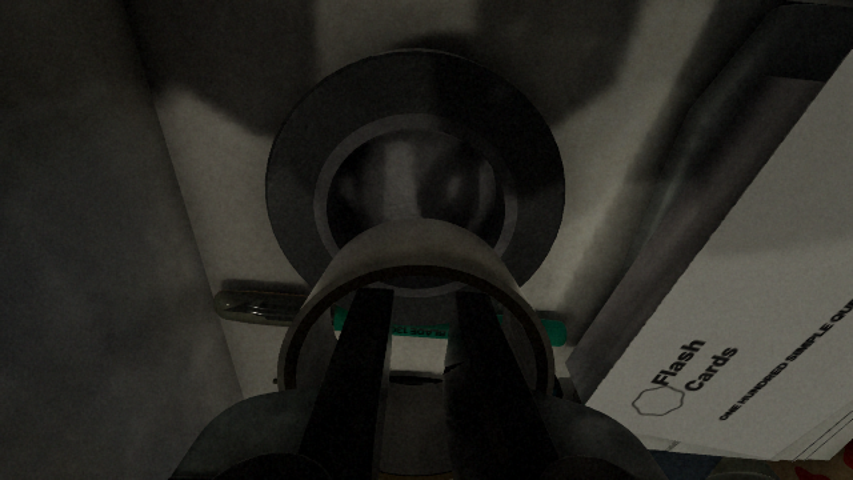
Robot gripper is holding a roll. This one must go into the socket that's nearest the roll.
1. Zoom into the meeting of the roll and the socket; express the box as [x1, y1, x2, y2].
[250, 30, 700, 480]
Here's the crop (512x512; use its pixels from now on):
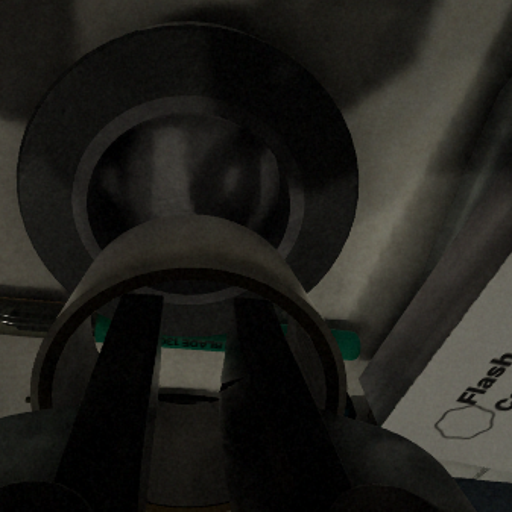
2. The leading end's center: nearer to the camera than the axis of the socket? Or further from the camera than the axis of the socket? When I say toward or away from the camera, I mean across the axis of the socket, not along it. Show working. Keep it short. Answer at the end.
Leading end at (190, 323), socket at (188, 215)
Gap along the axis ≈ 26.1 mm
Pushed straight in, it lands at (191, 252)
Its miss has a component of 37.0 px further from the camera
Scale that way ≈ 3.49 px/mm
Offset = 37.0 / 3.49 = 10.6 mm
Answer: Further
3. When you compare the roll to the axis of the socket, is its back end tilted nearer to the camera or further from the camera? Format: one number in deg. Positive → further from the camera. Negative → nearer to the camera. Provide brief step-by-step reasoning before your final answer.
If it were straight, the roll would be seen about 43° from end-on
It's seen about 30° from end-on
Its back end leans 43 - 30 = 13° nearer to the camera, so its leading end points further from the camera
Answer: -13
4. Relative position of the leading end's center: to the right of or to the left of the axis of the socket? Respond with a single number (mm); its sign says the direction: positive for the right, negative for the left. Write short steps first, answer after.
Leading end at (190, 323), socket at (188, 215)
Gap along the axis ≈ 26.1 mm
Pushed straight in, it lands at (191, 252)
Its miss has a component of 3.6 px to the right
Scale that way ≈ 4.04 px/mm
Offset = 3.6 / 4.04 = 0.9 mm
Answer: 0.9
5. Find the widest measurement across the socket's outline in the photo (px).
204 px
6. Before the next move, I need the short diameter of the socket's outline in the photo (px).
181 px
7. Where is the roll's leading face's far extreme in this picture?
(187, 415)
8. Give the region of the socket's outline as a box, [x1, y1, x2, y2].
[86, 113, 290, 294]
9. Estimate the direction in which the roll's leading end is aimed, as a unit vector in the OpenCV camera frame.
[-0.03, -0.31, 0.95]
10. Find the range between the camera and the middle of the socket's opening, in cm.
9.5 cm
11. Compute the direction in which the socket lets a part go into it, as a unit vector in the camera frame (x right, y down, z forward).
[-0.01, -0.51, 0.86]
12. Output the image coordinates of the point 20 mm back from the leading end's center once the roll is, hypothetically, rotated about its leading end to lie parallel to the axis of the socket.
(188, 413)
